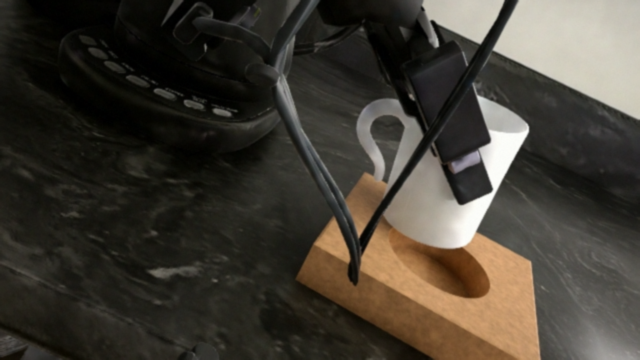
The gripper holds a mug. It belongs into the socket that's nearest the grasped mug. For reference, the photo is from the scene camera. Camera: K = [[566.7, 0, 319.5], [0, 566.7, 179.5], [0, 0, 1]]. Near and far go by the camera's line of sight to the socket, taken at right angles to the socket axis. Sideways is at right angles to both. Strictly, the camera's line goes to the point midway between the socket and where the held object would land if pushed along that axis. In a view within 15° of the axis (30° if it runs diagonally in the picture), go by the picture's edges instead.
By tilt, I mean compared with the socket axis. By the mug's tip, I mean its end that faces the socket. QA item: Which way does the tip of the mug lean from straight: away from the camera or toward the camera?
The tip leans 3.7° away from the camera.
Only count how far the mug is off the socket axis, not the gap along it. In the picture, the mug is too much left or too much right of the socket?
Too much left
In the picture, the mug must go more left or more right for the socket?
More right
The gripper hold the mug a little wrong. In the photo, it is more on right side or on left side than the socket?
Left side
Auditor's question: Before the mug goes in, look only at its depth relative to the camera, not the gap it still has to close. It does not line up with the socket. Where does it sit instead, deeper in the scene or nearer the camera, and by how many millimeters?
Deeper in the scene, 28.0 mm
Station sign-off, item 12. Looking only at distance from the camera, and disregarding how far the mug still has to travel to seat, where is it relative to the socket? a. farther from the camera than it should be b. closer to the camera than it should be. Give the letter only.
a
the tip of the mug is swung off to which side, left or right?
right
